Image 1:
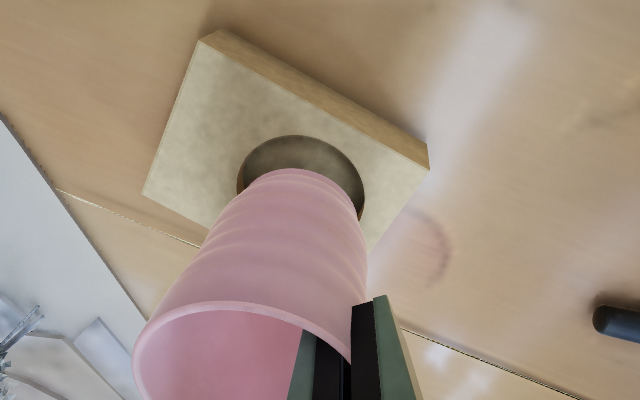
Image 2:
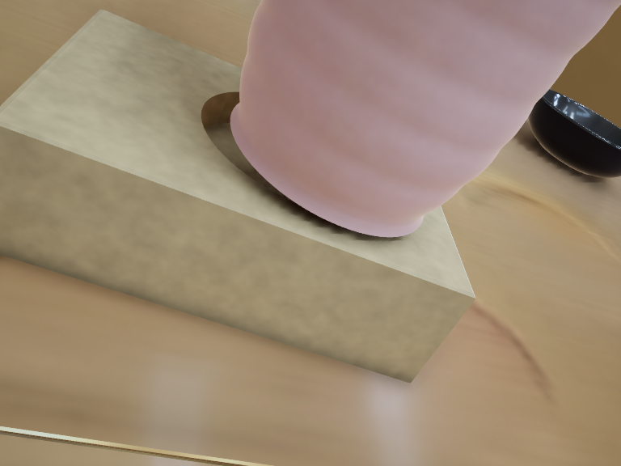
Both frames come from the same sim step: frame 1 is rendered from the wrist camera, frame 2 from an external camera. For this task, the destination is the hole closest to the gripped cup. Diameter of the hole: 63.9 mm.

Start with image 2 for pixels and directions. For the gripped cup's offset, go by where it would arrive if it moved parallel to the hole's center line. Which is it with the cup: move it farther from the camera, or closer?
Move it farther from the camera, 9.1 mm.

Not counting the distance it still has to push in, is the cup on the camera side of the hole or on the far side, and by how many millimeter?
On the camera side, 9.1 mm.

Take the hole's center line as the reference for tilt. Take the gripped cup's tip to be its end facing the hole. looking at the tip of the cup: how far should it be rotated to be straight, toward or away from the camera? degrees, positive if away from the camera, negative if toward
-2°

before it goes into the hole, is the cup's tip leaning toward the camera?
no

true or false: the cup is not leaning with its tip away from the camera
false

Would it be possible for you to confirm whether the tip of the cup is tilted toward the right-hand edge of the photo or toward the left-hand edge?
It is tilted toward the left-hand edge.

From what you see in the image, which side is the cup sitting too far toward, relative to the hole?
The right
